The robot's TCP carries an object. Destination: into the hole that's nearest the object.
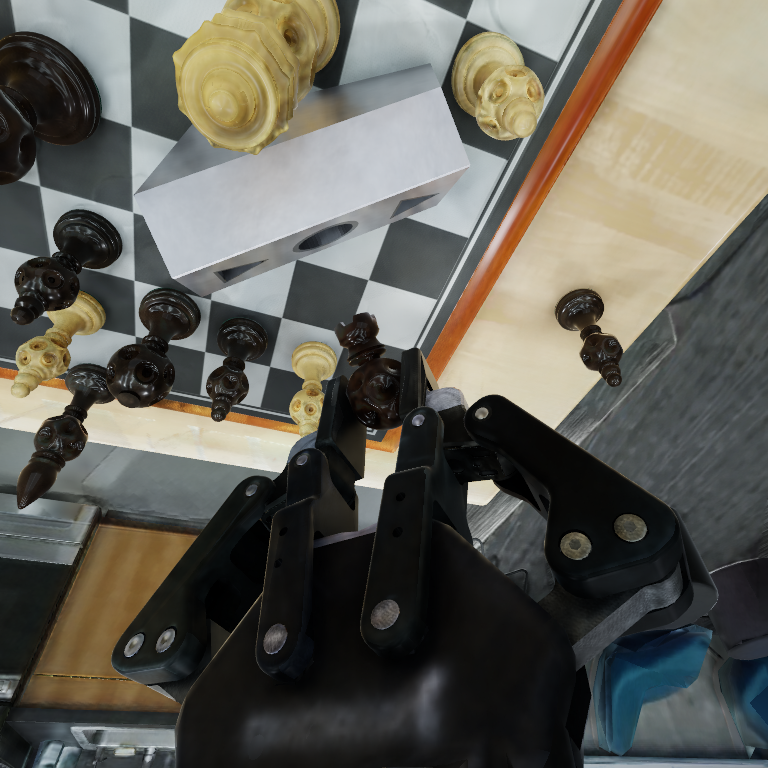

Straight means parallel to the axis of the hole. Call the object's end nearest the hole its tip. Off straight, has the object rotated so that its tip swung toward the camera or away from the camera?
Away from the camera

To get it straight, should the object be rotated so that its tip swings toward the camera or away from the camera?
Toward the camera

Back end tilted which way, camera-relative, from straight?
Toward the camera.

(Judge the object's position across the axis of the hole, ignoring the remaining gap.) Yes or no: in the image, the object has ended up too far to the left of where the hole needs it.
Yes

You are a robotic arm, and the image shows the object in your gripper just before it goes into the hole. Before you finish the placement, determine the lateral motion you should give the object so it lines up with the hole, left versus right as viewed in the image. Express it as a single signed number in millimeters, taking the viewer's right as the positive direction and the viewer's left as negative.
+2.6 mm
